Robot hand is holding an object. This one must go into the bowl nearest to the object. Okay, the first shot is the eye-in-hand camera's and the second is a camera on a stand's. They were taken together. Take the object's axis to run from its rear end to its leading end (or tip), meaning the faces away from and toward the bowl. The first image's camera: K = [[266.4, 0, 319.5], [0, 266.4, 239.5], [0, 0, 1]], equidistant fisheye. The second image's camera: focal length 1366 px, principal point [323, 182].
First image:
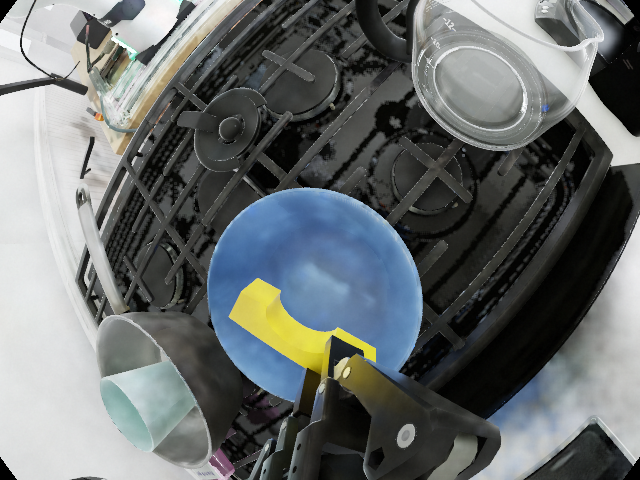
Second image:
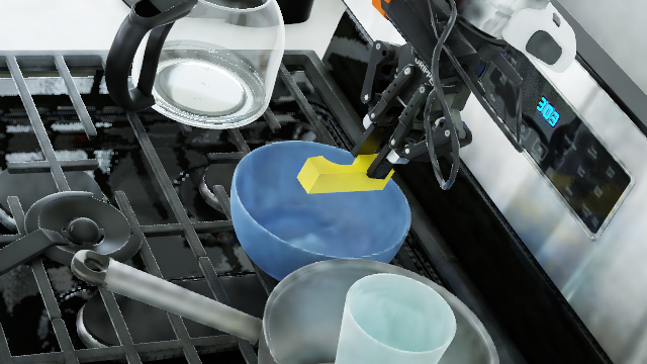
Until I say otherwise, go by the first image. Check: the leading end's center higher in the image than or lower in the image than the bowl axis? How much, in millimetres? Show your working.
Leading end at [309, 326], bowl at [300, 307]
Gap along the axis ≈ 14.5 mm
Pushed straight in, it lands at [315, 319]
Its miss has a component of 10.9 px down in the image
Scale that way ≈ 1.34 px/mm
Offset = 10.9 / 1.34 = 8.1 mm
So: 8.1 mm lower
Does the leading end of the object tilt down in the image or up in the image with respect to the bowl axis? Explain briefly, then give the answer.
Leading end at [309, 326]
20 mm back along its center line: [301, 342]
If it were straight, that would be at [298, 336]
The difference has a component of 5.5 px down in the image
At about 1.55 px/mm, that's 5.5 / 1.55 = 3.5 mm
Its rear end leans asin(3.5 / 20) = 10° that way, so its leading end points up in the image
So: up
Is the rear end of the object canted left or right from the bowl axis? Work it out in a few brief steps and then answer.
Leading end at [309, 326]
20 mm back along its center line: [301, 342]
If it were straight, that would be at [298, 336]
The difference has a component of 2.0 px right
At about 1.63 px/mm, that's 2.0 / 1.63 = 1.2 mm
Its rear end leans asin(1.2 / 20) = 3° that way, so its leading end points left
So: right
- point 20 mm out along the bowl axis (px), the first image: [290, 315]
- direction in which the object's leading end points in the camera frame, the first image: [0.20, -0.19, 0.96]
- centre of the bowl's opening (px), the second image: [323, 196]
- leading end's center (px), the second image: [339, 182]
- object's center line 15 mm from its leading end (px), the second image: [346, 171]
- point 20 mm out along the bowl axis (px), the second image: [328, 179]
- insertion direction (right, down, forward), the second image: [-0.25, 0.78, 0.58]
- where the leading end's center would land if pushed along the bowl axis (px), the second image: [335, 195]
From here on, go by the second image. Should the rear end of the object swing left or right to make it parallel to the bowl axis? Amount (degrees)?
11 degrees left
